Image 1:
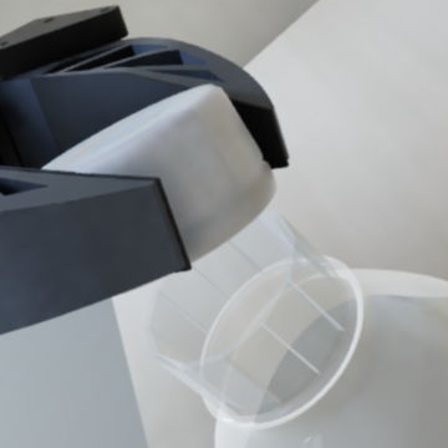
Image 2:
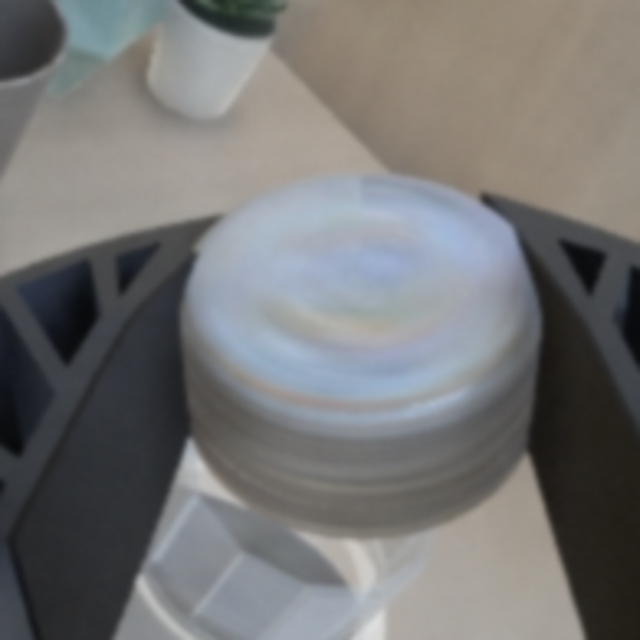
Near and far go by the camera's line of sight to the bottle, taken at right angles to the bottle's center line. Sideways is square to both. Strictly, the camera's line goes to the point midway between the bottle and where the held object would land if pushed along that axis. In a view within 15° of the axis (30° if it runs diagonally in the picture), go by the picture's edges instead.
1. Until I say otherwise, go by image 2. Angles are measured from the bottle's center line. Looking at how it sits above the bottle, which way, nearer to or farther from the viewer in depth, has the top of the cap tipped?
Toward the viewer
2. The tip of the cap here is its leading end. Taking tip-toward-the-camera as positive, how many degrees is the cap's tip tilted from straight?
-13 degrees
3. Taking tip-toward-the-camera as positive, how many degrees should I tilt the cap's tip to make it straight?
13 degrees
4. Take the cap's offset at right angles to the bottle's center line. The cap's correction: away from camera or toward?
Toward the camera.
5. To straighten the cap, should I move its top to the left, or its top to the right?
Top to the right
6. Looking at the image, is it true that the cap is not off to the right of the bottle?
Yes
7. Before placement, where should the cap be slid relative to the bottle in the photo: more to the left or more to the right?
It should be slid more to the right.
